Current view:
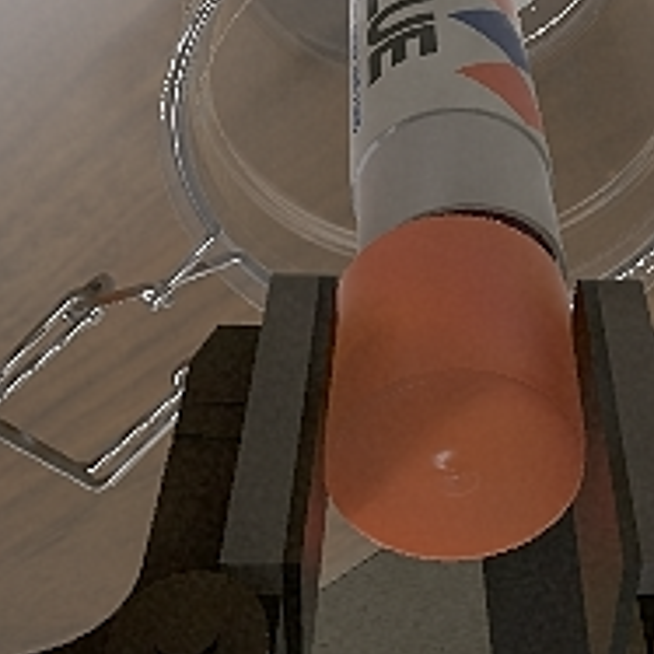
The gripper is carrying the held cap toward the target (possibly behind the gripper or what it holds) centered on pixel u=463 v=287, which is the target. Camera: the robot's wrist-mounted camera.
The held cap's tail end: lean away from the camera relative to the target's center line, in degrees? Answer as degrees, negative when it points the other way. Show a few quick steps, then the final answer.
Leading end at (452, 310)
20 mm back along its center line: (454, 436)
If it were straight, that would be at (465, 444)
The difference has a component of 8.7 px closer to the camera
At about 6.8 px/mm, that's 8.7 / 6.8 = 1.3 mm
Its tail end leans asin(1.3 / 20) = 4° that way, so its leading end points farther from the camera
Answer: -4
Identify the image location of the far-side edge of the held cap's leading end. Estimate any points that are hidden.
(461, 399)
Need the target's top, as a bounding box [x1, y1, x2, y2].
[358, 203, 567, 363]
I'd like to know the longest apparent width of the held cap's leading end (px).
234 px
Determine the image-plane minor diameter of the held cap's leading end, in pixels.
185 px
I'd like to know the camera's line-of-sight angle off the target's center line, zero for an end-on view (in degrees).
42°
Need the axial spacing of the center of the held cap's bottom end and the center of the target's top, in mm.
3.9 mm
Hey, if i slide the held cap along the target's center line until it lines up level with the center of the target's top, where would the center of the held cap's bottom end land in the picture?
(450, 288)
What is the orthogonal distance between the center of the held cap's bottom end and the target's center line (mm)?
1.6 mm
